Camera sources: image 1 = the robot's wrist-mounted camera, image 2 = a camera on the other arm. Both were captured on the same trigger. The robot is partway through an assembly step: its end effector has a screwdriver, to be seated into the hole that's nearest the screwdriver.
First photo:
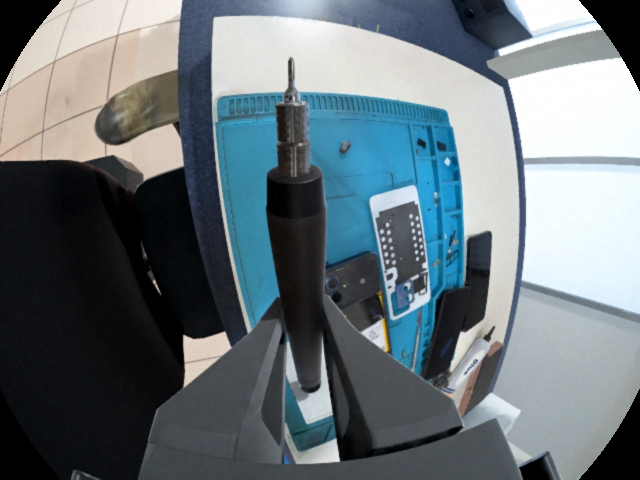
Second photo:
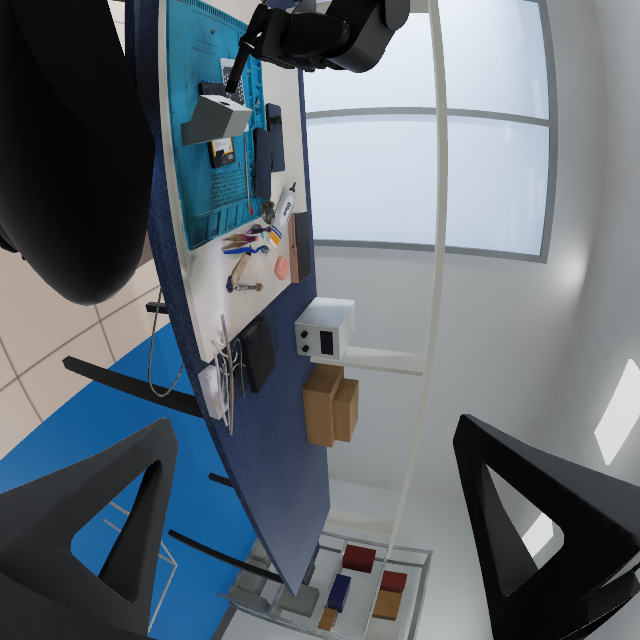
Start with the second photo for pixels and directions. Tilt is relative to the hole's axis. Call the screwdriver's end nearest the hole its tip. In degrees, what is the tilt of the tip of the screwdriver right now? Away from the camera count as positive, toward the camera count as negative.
-5°
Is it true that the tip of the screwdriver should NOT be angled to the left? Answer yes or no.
no
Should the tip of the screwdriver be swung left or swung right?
It should be swung left.
